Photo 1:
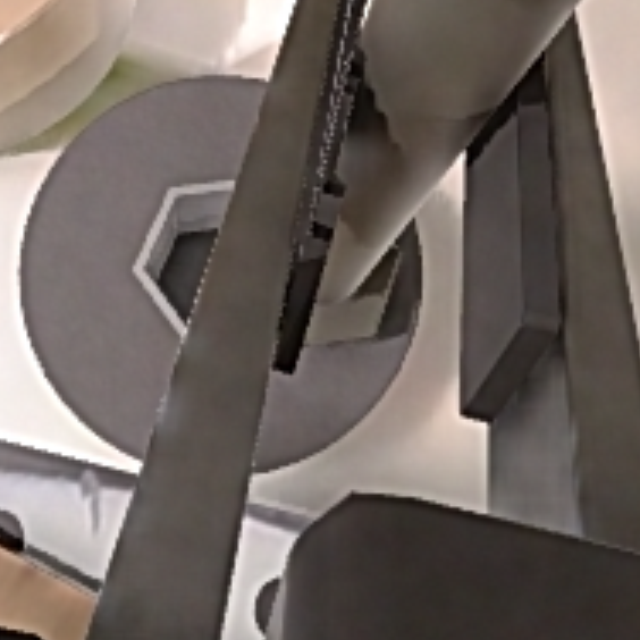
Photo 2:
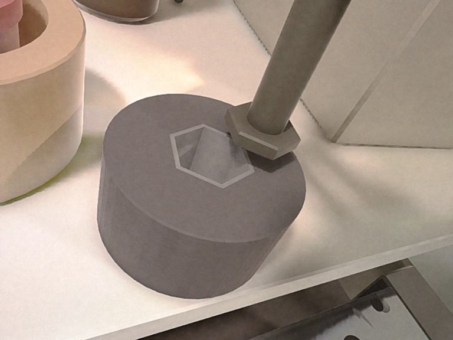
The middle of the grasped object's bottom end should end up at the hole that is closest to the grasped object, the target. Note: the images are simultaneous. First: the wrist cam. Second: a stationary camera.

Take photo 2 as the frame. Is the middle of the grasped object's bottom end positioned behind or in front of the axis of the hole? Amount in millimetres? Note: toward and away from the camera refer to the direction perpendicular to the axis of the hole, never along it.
12 mm behind
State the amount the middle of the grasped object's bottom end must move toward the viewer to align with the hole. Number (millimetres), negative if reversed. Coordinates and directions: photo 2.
12
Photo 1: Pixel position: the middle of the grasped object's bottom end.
[317, 270]
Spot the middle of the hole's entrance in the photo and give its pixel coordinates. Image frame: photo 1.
[224, 258]
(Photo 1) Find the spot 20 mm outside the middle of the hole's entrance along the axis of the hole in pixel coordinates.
[227, 235]
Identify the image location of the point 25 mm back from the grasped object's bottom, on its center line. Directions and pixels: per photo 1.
[336, 238]
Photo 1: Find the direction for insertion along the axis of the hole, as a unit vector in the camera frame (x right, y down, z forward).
[-0.07, 0.40, 0.91]
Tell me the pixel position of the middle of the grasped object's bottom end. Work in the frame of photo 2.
[259, 135]
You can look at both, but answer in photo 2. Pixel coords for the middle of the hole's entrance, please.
[212, 153]
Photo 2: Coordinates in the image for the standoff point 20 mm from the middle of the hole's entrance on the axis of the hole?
[226, 116]
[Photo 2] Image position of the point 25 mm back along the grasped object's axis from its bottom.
[282, 85]
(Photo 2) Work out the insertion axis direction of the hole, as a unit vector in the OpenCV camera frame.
[-0.30, 0.69, 0.66]
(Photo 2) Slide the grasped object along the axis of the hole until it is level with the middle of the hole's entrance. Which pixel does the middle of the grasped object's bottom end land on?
[251, 151]
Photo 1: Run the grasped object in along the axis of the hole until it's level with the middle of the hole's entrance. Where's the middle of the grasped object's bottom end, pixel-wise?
[311, 280]
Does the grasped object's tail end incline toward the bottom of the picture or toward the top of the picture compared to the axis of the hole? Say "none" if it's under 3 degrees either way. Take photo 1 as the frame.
none
